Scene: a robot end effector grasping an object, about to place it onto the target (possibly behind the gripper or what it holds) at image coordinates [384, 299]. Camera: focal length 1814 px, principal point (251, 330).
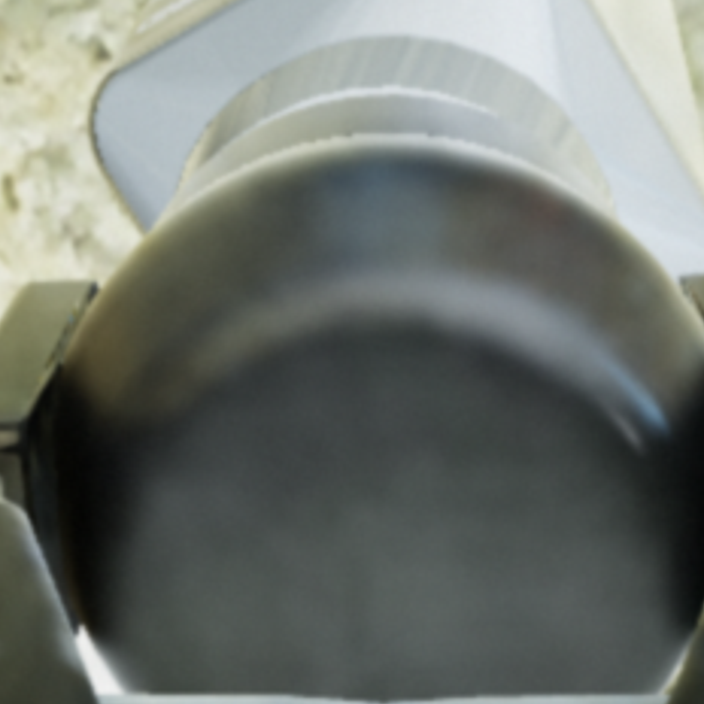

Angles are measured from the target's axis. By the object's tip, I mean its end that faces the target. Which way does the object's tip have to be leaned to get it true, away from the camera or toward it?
Toward

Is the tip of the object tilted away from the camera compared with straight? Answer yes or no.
yes

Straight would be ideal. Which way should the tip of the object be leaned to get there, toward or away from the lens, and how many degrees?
Toward the lens, 6°

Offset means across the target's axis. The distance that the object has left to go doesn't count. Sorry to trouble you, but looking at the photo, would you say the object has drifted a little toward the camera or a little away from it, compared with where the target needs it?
away

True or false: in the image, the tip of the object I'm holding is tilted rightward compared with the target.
False

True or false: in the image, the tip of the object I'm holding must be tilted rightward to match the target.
True

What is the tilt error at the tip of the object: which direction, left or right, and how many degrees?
Left, 4°

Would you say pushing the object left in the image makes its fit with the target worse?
No

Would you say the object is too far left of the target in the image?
No
